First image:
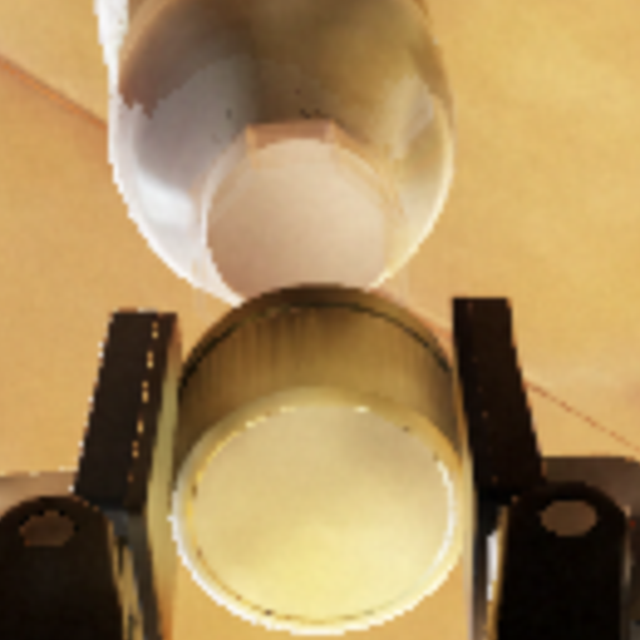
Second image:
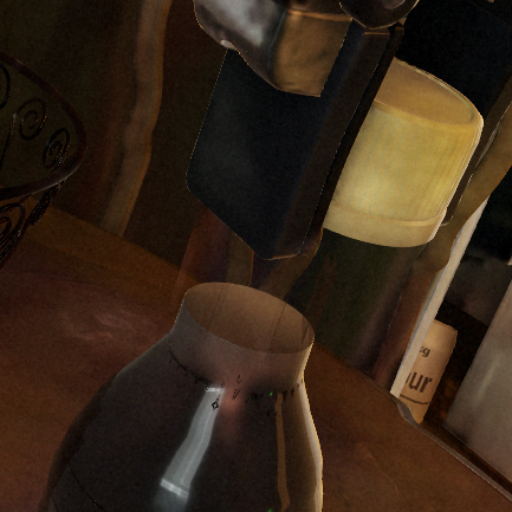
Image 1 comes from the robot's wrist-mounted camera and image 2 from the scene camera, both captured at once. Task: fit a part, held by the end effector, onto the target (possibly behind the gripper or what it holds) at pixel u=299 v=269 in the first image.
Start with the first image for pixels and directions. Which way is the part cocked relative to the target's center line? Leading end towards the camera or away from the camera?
Towards

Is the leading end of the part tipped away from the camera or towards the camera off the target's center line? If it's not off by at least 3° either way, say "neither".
Towards

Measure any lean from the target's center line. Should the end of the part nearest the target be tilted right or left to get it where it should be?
left

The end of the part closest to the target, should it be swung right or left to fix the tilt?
It should be swung left.

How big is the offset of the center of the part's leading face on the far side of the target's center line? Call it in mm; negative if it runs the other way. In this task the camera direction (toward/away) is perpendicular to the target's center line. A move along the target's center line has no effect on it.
11.5
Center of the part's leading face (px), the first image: (317, 413)
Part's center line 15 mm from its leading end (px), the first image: (319, 488)
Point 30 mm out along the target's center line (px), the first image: (317, 382)
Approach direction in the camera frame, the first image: [-0.06, -0.29, 0.96]
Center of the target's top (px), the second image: (267, 240)
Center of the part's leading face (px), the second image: (343, 191)
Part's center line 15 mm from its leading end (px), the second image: (377, 109)
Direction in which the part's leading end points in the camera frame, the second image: [-0.35, 0.81, 0.46]
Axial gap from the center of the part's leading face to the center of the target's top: 15.4 mm
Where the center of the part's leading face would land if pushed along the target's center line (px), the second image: (313, 272)
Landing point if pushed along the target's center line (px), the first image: (308, 354)

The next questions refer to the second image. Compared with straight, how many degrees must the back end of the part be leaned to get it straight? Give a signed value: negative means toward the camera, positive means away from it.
+5°

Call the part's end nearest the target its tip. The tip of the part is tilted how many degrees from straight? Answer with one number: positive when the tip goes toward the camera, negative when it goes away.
-5°
